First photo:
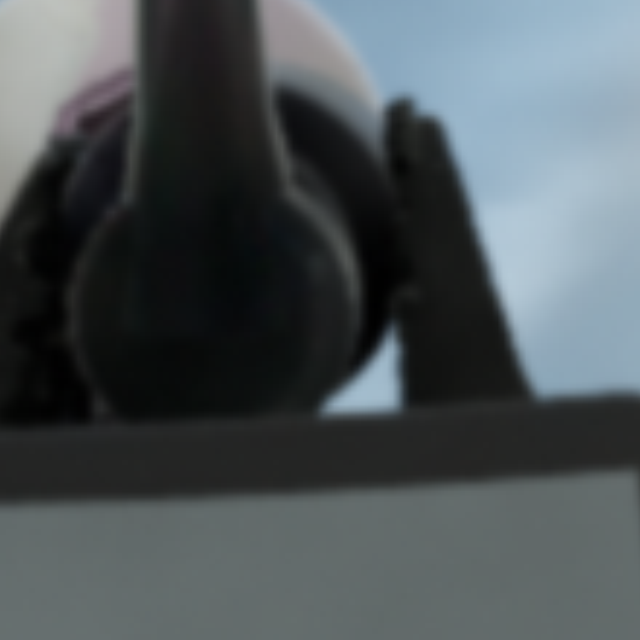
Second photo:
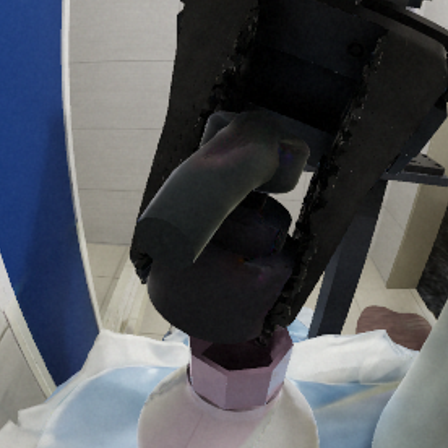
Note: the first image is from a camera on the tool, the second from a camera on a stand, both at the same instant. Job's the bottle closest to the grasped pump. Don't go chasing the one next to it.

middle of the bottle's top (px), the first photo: (162, 187)
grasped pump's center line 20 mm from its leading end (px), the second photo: (236, 221)
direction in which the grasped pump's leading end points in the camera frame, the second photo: [-0.32, 0.85, 0.42]
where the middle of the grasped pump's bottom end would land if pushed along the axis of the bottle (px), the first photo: (251, 221)
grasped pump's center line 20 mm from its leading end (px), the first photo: (225, 261)
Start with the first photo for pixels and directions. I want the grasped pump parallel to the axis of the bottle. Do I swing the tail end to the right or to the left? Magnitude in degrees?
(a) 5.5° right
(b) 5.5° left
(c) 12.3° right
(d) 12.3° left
c
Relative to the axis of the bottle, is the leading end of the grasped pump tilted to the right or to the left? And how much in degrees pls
12.3° right
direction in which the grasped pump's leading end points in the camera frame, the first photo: [0.20, -0.04, 0.98]
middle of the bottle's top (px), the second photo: (239, 334)
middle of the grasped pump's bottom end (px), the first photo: (257, 224)
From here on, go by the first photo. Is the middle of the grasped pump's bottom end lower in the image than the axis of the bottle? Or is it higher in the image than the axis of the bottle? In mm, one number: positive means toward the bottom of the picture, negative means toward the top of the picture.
3.4
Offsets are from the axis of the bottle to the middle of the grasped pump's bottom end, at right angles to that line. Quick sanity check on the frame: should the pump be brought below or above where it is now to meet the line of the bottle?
Above
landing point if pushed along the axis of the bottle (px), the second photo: (210, 315)
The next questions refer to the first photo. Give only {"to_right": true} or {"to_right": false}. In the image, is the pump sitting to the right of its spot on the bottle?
{"to_right": true}
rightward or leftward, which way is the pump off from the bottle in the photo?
rightward
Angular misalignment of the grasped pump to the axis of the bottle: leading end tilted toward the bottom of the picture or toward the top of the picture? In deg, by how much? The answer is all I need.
6.1° up
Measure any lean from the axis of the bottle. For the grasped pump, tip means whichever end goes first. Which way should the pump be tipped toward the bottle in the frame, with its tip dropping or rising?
dropping
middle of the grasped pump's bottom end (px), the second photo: (211, 294)
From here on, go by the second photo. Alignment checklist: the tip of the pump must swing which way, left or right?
right
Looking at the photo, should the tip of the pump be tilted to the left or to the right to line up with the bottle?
To the right.
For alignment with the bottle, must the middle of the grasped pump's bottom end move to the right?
yes
